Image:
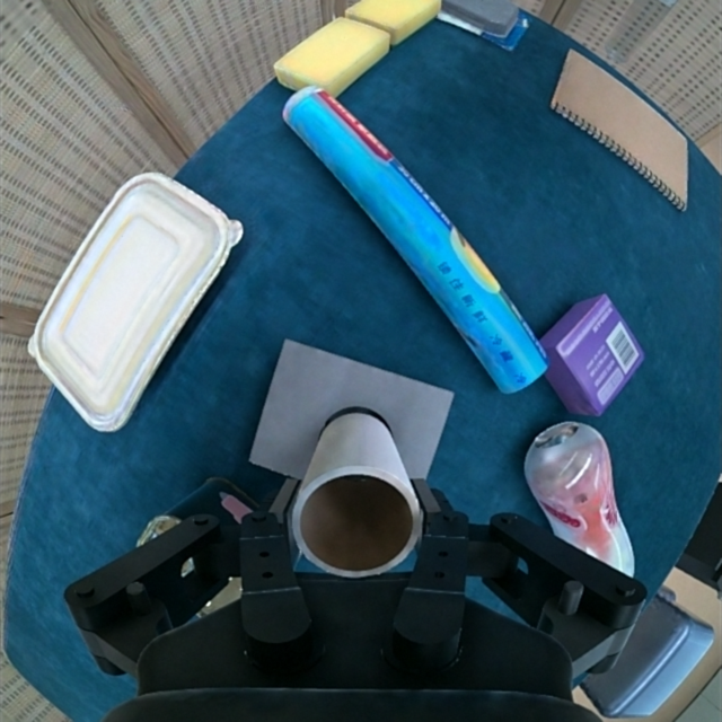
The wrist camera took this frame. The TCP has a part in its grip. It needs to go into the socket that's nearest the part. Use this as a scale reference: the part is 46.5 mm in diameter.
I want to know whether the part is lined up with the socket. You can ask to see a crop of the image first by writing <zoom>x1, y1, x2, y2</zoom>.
<zoom>270, 350, 470, 550</zoom>
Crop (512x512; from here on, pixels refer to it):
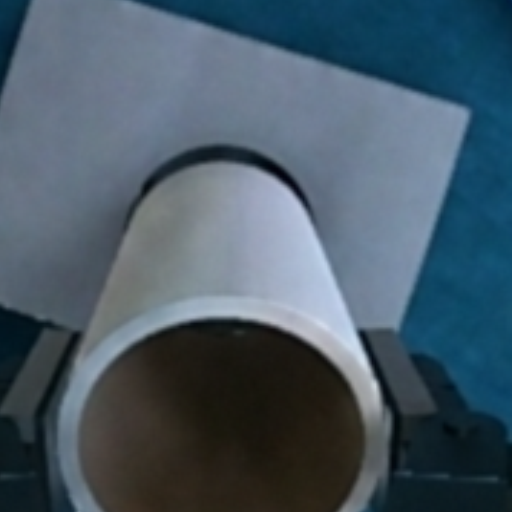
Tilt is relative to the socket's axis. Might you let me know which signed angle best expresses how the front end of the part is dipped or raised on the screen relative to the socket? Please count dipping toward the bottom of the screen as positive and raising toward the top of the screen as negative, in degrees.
-4.4°
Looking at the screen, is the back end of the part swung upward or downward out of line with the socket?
downward
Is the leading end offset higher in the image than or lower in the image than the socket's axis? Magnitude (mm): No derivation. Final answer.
Lower, 3 mm
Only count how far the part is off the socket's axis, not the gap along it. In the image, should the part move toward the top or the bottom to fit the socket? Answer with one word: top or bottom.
top
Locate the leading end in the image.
(220, 257)
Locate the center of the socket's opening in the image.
(219, 241)
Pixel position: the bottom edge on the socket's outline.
(220, 333)
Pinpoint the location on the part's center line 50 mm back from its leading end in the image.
(220, 332)
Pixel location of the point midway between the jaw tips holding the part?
(218, 393)
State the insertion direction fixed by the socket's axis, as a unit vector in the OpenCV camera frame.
[-0.01, 0.05, 1.00]
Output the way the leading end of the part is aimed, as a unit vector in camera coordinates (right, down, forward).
[-0.01, -0.03, 1.00]
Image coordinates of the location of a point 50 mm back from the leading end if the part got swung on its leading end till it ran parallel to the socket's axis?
(220, 312)
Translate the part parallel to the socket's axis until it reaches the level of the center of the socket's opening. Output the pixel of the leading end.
(220, 253)
